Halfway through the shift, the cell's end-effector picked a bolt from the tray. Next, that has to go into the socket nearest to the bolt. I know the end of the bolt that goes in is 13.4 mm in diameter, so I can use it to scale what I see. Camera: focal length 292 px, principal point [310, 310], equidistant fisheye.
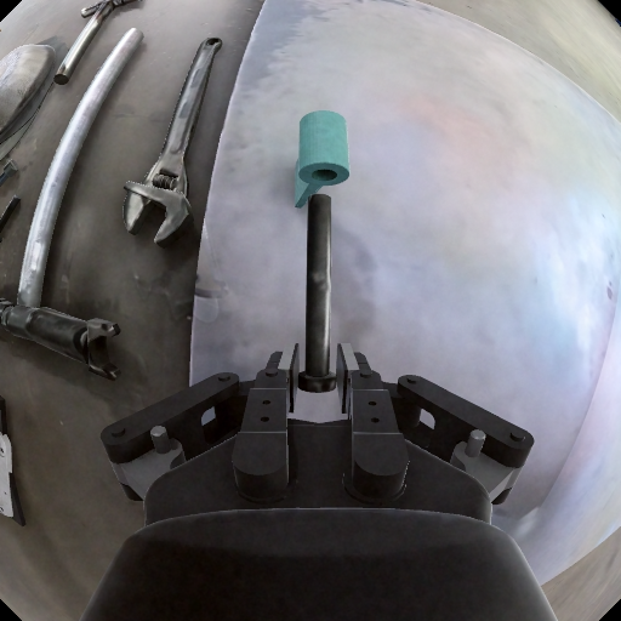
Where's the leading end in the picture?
[319, 197]

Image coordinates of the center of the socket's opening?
[324, 175]

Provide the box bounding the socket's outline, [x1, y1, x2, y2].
[311, 169, 337, 180]

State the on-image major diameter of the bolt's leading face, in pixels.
24 px

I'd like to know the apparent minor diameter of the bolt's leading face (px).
8 px

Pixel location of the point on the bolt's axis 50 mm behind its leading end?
[318, 285]

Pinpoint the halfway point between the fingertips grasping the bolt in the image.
[317, 365]

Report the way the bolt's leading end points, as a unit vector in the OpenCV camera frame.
[0.01, -1.00, -0.03]

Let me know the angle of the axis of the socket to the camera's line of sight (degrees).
62.0 degrees

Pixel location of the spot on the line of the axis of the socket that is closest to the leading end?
[324, 198]

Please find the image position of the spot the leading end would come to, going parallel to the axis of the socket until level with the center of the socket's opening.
[319, 173]

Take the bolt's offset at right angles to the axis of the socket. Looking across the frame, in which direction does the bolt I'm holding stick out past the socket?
To the left.

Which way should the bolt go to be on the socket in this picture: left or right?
right

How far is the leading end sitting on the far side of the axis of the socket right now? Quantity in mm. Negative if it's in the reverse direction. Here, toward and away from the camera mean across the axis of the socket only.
-2

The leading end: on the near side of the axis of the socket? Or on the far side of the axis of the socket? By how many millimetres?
near side, 2 mm

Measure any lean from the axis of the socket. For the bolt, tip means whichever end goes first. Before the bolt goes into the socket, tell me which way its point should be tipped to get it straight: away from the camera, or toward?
Away

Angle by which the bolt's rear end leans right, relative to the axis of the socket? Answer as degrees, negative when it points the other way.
-1.0

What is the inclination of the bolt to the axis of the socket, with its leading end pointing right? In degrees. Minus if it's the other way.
+1.0

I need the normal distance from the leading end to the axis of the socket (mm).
4 mm
